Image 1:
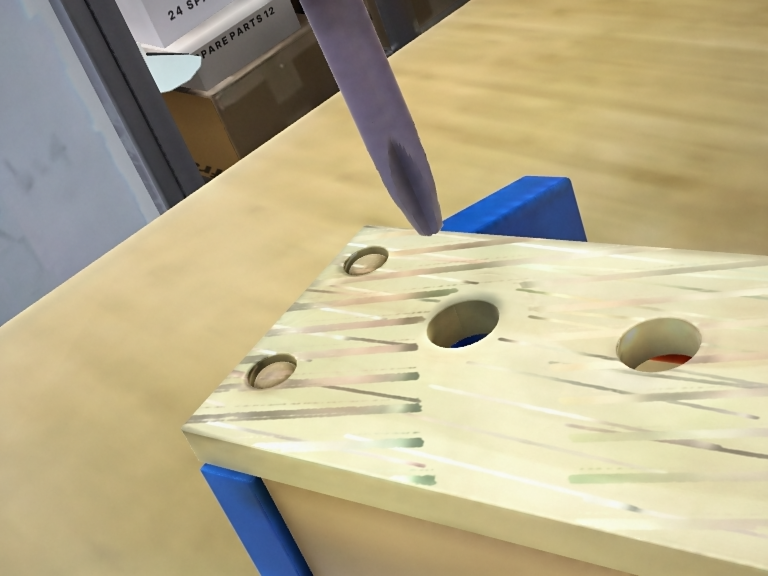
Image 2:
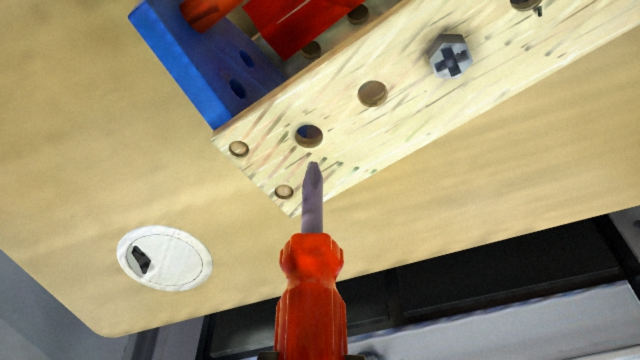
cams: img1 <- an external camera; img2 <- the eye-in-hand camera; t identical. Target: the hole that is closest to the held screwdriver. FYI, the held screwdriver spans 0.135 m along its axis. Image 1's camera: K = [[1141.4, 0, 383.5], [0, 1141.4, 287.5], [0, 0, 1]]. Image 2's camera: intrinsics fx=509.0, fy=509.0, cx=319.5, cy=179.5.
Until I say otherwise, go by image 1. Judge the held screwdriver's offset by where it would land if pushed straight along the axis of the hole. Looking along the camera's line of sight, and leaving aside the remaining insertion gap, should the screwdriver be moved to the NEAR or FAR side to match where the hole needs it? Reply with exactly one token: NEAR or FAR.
FAR
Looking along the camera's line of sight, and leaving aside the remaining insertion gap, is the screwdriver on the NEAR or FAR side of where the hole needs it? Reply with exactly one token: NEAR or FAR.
NEAR
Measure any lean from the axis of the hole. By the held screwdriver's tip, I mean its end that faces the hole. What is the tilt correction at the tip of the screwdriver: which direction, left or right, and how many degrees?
Left, 3°
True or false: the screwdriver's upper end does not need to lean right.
false
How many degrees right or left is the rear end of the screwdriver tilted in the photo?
3° left.
